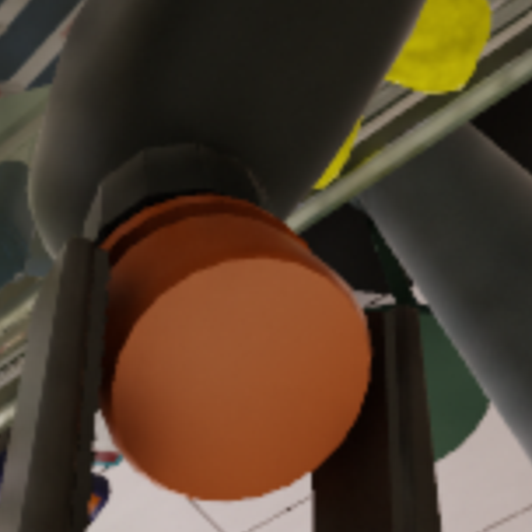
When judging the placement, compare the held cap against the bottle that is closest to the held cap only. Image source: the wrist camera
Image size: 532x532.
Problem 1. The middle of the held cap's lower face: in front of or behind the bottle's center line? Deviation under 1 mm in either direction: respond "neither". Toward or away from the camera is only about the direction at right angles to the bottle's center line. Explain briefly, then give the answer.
Leading end at (198, 321), bottle at (187, 292)
Gap along the axis ≈ 5.3 mm
Pushed straight on, it lands at (195, 307)
Its miss has a component of 16.2 px away from the viewer
Scale that way ≈ 4.81 px/mm
Offset = 16.2 / 4.81 = 3.4 mm
Answer: behind
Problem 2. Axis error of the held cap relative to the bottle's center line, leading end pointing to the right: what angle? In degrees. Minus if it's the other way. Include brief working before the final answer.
Leading end at (198, 321)
20 mm back along its center line: (229, 365)
If it were straight, that would be at (207, 382)
The difference has a component of 23.8 px to the right
At about 6.3 px/mm, that's 23.8 / 6.3 = 3.8 mm
Its rear end leans asin(3.8 / 20) = 11° that way, so its leading end points to the left
Answer: -11
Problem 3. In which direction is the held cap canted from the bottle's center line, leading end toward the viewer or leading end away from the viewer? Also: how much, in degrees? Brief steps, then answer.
Leading end at (198, 321)
20 mm back along its center line: (229, 365)
If it were straight, that would be at (207, 382)
The difference has a component of 12.2 px toward the viewer
At about 5.25 px/mm, that's 12.2 / 5.25 = 2.3 mm
Its rear end leans asin(2.3 / 20) = 7° that way, so its leading end points away from the viewer
Answer: 7 degrees away
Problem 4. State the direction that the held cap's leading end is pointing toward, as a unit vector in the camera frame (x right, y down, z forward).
[-0.22, -0.40, 0.89]
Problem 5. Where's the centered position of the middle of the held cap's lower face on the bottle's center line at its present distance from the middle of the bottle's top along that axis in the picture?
(189, 306)
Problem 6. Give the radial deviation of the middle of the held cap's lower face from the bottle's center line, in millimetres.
3.5
